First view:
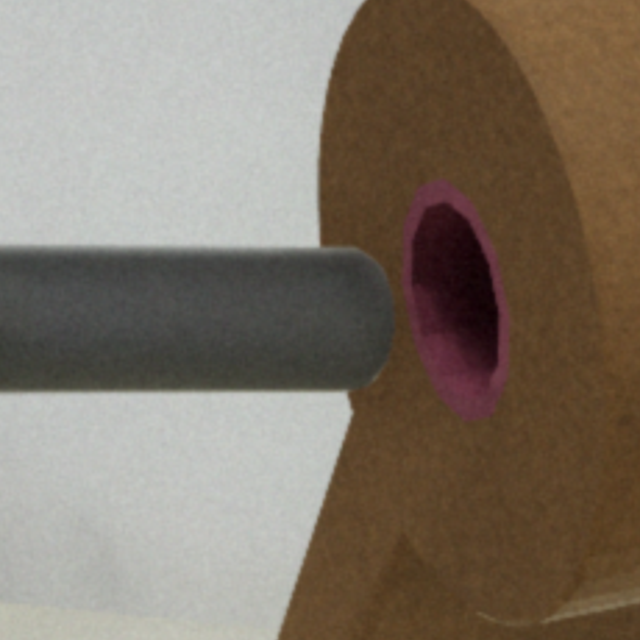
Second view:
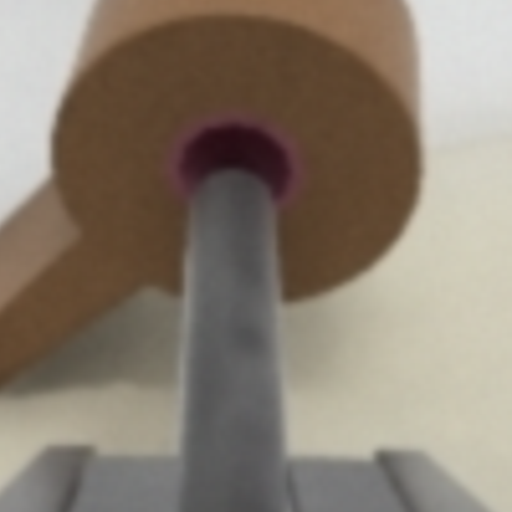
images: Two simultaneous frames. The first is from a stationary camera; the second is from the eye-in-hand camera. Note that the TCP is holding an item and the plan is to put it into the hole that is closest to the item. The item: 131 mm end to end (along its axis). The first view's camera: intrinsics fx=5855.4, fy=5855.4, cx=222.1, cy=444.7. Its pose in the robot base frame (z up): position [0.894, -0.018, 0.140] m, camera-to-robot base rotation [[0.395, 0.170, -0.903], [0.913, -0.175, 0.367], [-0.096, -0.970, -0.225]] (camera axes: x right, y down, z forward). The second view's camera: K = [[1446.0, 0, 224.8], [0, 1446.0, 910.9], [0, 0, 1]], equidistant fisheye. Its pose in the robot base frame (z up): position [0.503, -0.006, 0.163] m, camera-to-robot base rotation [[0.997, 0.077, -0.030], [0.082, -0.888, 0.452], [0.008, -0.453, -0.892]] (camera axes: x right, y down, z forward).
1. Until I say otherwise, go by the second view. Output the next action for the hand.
Swing the item's back end 3° left and 11° away from the camera, pivoting on its leading end. Then slide it straight in.
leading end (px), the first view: (368,319)
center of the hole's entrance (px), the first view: (454,300)
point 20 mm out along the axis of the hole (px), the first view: (218,344)
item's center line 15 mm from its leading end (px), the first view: (195,319)
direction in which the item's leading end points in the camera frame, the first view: [0.88, -0.01, 0.47]
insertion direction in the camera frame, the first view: [0.91, -0.18, 0.37]
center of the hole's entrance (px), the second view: (235,170)
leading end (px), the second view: (231,201)
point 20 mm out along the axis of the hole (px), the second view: (223,253)
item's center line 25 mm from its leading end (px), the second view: (232,284)
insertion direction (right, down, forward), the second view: [0.08, -0.89, 0.45]
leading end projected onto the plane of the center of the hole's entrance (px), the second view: (236,171)
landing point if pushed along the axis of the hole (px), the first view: (455,303)

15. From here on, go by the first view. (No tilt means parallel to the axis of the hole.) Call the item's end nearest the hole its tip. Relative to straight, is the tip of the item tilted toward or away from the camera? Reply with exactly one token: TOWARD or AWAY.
AWAY

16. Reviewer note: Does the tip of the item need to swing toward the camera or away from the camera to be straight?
The tip needs to swing 7° toward the camera.
